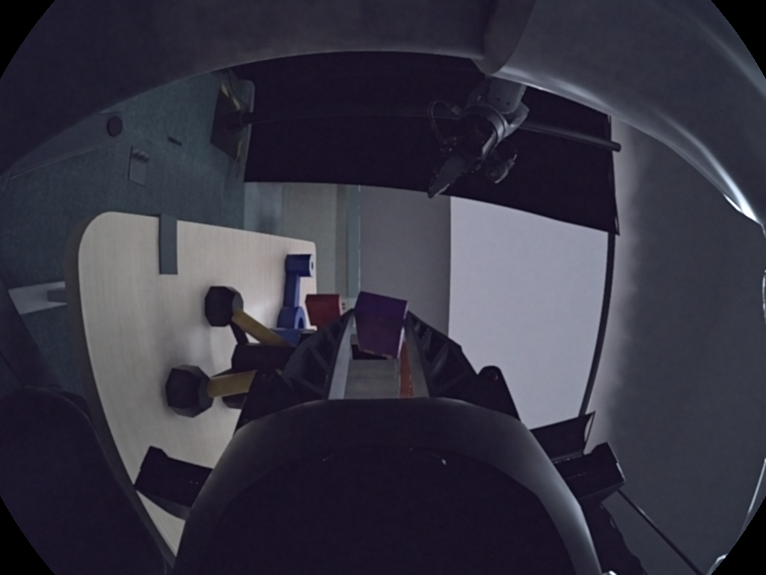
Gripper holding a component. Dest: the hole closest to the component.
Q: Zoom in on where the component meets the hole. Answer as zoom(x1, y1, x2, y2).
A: zoom(290, 250, 470, 430)
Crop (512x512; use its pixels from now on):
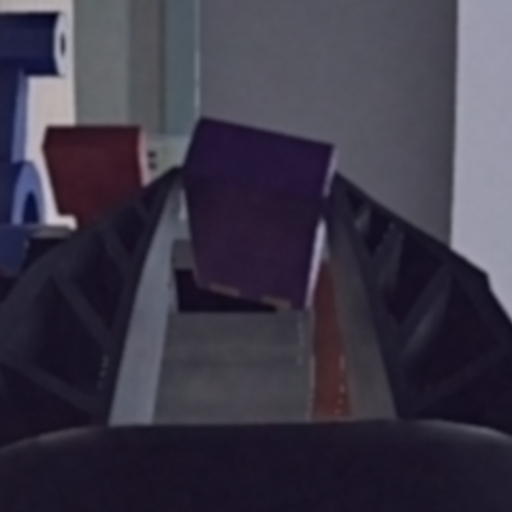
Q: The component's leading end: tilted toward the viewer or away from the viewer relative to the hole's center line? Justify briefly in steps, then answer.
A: Leading end at [257, 276]
30 mm back along its center line: [258, 210]
If it were straight, that would be at [259, 181]
The difference has a component of 26.6 px toward the viewer
At about 4.11 px/mm, that's 26.6 / 4.11 = 6.5 mm
Its rear end leans asin(6.5 / 30) = 13° that way, so its leading end points away from the viewer
Answer: away
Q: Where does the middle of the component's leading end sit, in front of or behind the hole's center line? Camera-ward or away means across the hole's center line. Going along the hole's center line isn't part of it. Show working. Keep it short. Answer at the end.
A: Leading end at [257, 276], hole at [223, 290]
Gap along the axis ≈ 22.1 mm
Pushed straight in, it lands at [256, 331]
Its miss has a component of 40.9 px toward the viewer
Scale that way ≈ 3.51 px/mm
Offset = 40.9 / 3.51 = 11.7 mm
Answer: in front
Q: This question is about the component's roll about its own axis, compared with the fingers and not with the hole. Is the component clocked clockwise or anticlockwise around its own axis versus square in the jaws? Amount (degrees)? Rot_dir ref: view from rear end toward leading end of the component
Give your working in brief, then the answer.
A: Across its leading end, its midline runs from [202, 263] to [312, 288]
Square in the fingers, that would run from [200, 275] to [313, 275]
So it's rolled about 14° clockwise
Answer: clockwise, 14°
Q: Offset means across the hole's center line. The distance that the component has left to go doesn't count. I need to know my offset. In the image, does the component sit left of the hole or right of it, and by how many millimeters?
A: Right of it, 7.5 mm
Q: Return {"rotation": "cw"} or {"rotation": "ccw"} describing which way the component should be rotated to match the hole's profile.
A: {"rotation": "ccw"}
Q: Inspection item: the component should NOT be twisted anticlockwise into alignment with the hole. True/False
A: False
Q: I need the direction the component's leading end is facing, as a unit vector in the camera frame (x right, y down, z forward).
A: [-0.01, 0.57, 0.82]
